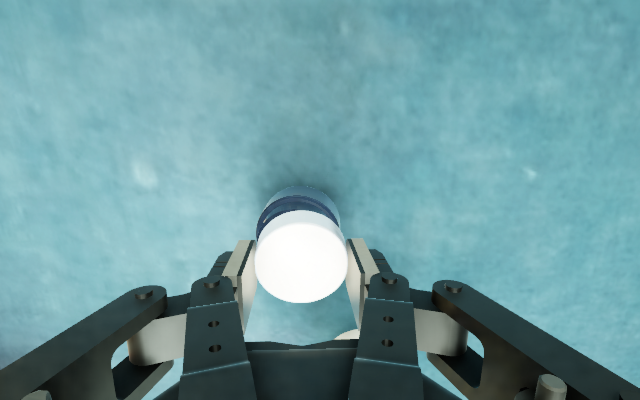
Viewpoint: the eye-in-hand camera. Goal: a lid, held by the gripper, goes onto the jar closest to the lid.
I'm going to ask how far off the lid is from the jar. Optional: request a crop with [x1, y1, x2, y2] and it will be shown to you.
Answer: [220, 150, 390, 320]
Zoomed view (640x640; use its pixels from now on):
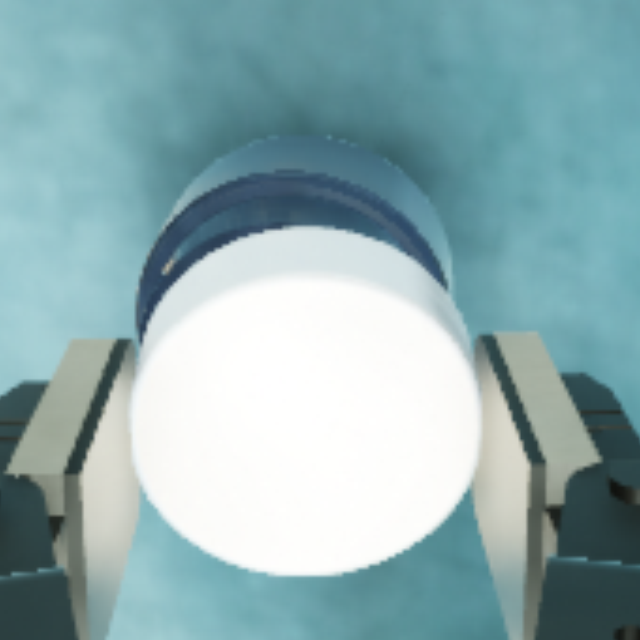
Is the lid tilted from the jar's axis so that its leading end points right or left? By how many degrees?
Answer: Left, 6°
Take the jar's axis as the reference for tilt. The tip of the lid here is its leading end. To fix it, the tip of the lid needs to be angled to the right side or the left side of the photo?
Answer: It needs to be angled to the right side.
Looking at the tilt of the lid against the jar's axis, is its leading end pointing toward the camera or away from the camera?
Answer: Toward
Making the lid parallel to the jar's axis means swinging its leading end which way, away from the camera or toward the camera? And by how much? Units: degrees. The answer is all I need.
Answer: Away, 4°
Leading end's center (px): [307, 378]
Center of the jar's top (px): [283, 362]
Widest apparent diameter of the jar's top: 294 px
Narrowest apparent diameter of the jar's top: 264 px
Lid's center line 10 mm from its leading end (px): [307, 424]
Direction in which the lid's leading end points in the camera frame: [-0.05, -0.39, 0.92]
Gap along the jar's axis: 3.5 mm
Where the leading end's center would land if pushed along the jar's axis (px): [309, 365]
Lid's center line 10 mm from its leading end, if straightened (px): [298, 417]
